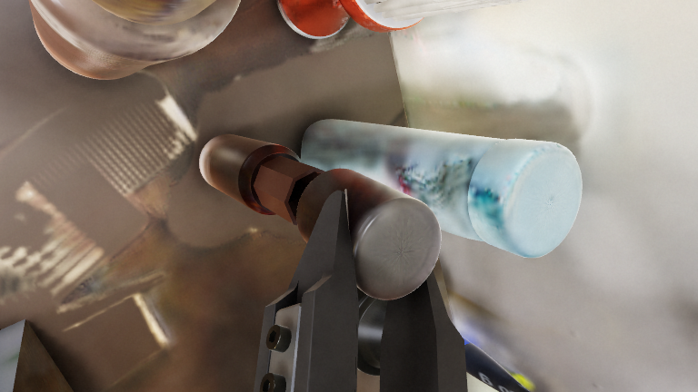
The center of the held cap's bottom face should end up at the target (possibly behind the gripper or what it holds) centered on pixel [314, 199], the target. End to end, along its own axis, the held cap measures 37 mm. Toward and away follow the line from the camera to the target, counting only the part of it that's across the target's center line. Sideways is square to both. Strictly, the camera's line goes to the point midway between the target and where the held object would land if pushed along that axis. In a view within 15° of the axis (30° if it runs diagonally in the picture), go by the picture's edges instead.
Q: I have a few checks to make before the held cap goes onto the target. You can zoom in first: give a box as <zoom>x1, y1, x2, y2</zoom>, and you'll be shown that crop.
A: <zoom>200, 40, 450, 290</zoom>
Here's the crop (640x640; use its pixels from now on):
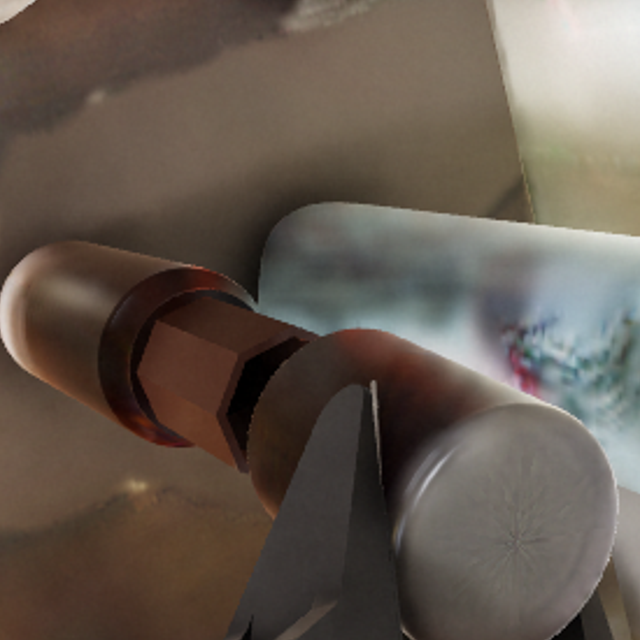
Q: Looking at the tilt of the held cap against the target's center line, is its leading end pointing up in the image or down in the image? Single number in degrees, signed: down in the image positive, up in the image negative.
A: -4
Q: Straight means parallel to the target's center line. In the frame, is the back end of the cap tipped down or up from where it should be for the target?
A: down
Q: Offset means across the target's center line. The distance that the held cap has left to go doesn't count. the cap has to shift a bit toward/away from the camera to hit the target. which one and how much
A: away, 2.5 mm
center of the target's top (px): [294, 407]
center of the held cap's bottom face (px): [350, 436]
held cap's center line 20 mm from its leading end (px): [428, 485]
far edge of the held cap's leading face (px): [432, 475]
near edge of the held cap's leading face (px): [258, 394]
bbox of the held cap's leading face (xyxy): [246, 327, 445, 542]
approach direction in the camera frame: [-0.50, -0.20, 0.84]
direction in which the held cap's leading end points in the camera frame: [-0.47, -0.26, 0.84]
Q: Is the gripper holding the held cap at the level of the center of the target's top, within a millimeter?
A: no
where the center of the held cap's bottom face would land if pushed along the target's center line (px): [279, 403]
